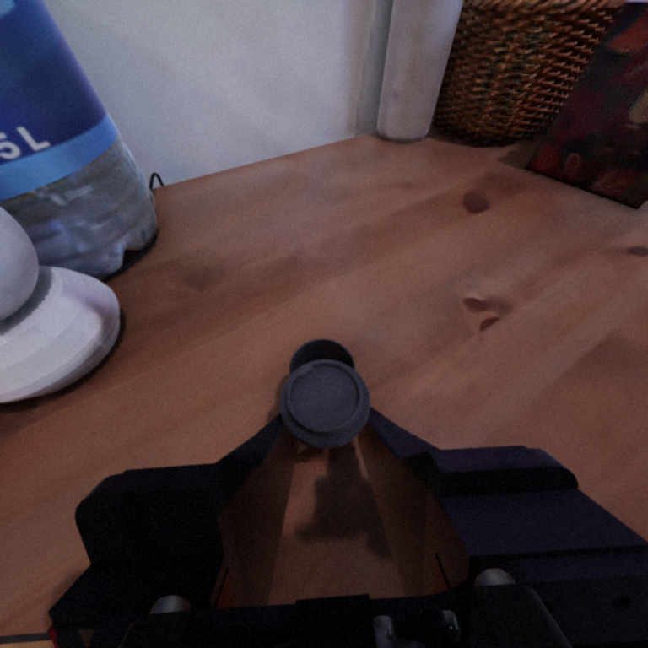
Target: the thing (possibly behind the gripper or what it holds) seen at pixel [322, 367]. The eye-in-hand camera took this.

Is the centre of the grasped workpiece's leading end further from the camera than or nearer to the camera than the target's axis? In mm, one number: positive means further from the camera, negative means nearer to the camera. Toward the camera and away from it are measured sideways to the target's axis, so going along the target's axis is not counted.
-17.5
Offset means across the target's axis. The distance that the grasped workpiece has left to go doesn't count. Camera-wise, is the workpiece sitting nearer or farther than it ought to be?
nearer
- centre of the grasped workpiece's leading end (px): [324, 400]
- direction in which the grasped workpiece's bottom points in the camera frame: [0.03, 0.63, 0.77]
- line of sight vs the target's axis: 25 degrees
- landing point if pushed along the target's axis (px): [325, 404]
